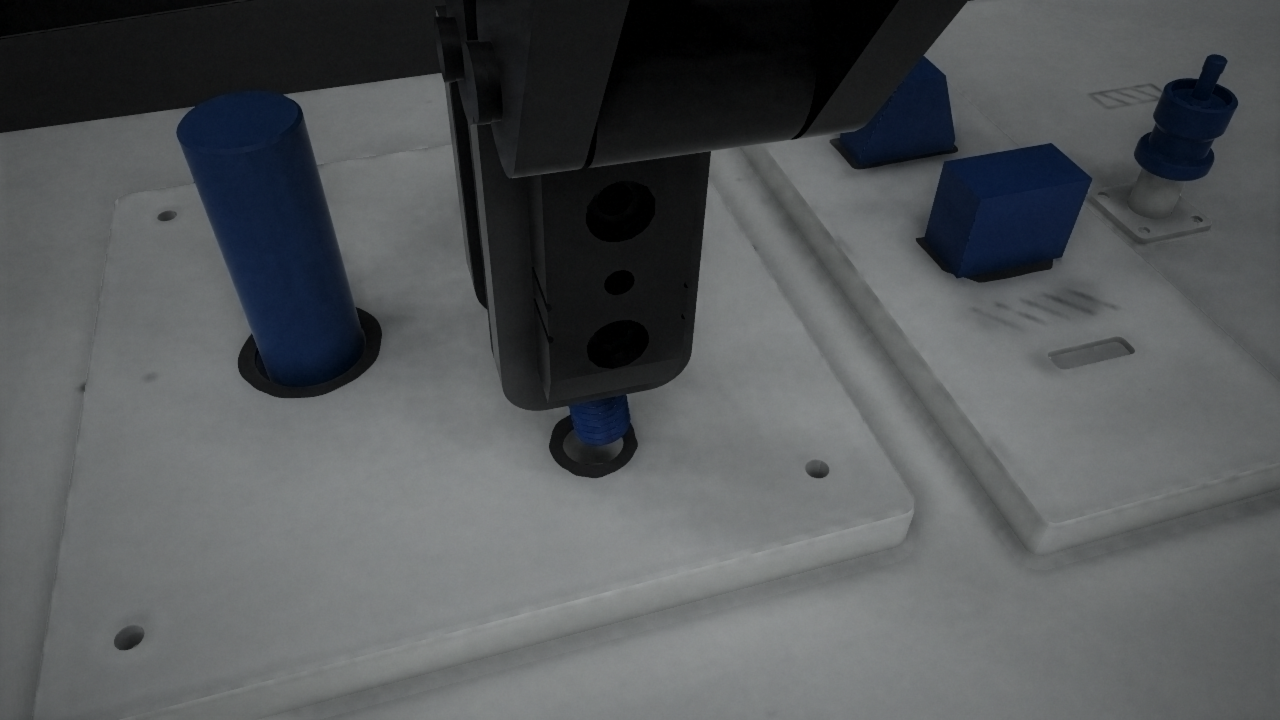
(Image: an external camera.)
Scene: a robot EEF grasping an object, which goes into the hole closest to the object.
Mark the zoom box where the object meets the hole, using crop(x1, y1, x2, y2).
crop(540, 360, 690, 510)
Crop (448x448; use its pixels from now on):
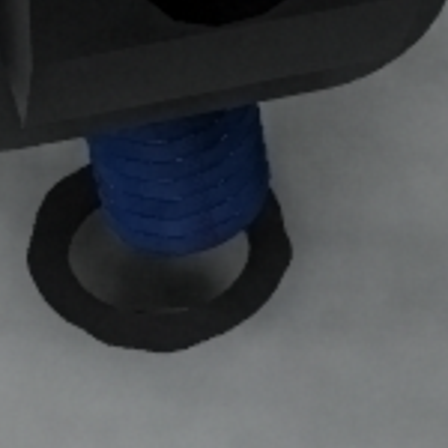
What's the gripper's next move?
Tilt the object's top 6° right, pivoting on its leading end. Shift the object 1.4 mm left and 2.0 mm farther from the camera. Then push it straight in.
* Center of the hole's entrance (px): (158, 243)
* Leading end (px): (186, 191)
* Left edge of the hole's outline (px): (66, 247)
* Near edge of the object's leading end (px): (190, 258)
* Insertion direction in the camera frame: [0.00, 0.72, 0.69]
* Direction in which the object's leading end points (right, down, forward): [0.11, 0.70, 0.70]
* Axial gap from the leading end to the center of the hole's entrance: 5.8 mm
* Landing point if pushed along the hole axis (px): (189, 273)
